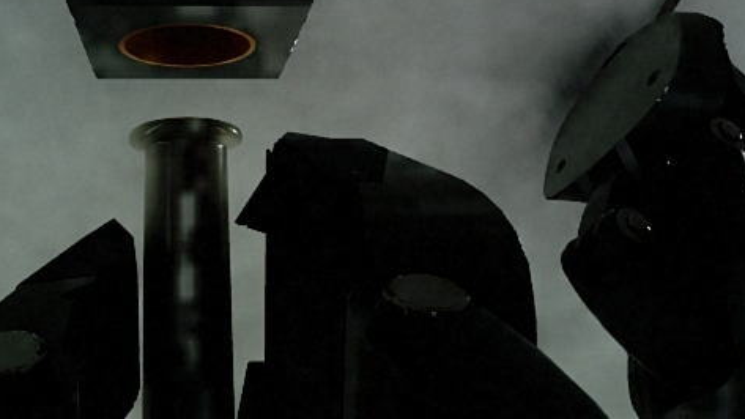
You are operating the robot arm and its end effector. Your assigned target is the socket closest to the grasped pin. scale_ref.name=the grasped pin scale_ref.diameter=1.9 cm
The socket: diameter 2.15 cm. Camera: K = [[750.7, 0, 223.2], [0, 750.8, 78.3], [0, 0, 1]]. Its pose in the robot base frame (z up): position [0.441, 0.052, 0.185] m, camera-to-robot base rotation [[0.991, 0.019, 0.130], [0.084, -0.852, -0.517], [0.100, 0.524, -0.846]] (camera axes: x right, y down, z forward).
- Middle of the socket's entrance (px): [187, 47]
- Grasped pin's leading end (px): [185, 131]
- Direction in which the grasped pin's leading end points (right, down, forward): [-0.03, -0.94, 0.33]
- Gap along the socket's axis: 14.3 mm
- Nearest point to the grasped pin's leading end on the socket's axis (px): [187, 129]
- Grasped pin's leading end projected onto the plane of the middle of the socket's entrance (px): [185, 50]
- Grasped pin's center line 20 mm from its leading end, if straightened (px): [186, 253]
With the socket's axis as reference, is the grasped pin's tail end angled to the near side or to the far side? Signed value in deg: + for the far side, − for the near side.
-4
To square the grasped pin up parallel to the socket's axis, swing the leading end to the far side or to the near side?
Near side
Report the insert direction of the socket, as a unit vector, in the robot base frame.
[0.00, 0.68, -0.74]
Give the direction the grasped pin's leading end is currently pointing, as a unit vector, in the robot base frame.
[0.00, 0.63, -0.78]
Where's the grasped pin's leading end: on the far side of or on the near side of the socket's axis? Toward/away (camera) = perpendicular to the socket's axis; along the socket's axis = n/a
Far side
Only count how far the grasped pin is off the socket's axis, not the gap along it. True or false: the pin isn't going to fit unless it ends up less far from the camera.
True
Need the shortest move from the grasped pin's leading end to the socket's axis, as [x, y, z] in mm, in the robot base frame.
[0.2, 1.3, 1.2]
